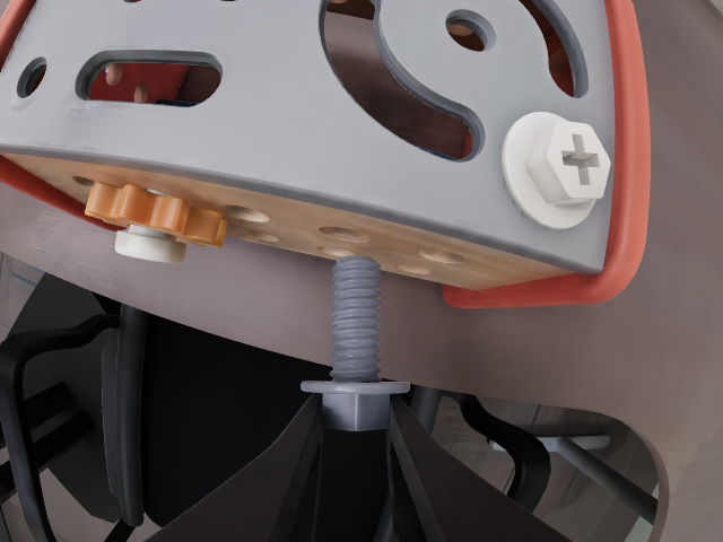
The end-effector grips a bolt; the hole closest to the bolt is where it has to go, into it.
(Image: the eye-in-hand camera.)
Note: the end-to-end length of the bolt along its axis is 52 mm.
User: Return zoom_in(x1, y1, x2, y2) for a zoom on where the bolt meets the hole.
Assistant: zoom_in(210, 190, 480, 460)
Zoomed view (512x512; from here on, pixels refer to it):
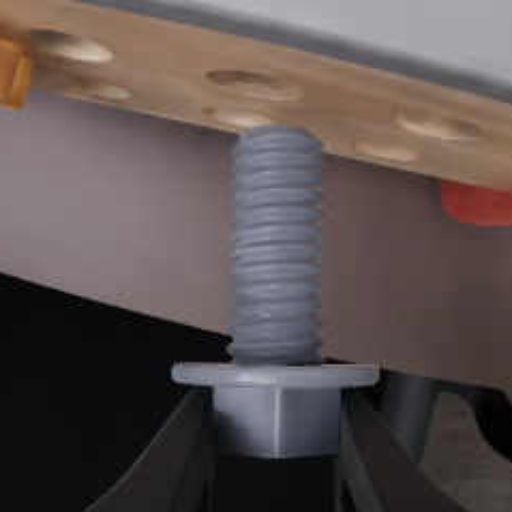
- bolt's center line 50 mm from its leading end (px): [277, 435]
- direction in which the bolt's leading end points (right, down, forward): [0.01, -0.95, 0.30]
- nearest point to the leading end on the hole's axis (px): [245, 131]
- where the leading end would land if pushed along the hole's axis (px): [289, 89]
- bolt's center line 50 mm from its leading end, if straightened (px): [224, 421]
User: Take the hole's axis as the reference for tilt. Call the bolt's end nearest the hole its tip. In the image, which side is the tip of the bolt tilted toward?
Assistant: Left
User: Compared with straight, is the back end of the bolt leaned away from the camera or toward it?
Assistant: Toward the camera
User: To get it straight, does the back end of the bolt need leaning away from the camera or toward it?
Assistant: Away from the camera
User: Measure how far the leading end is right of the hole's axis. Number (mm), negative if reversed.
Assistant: 6.2
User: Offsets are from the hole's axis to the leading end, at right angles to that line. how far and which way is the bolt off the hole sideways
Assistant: 6.2 mm right
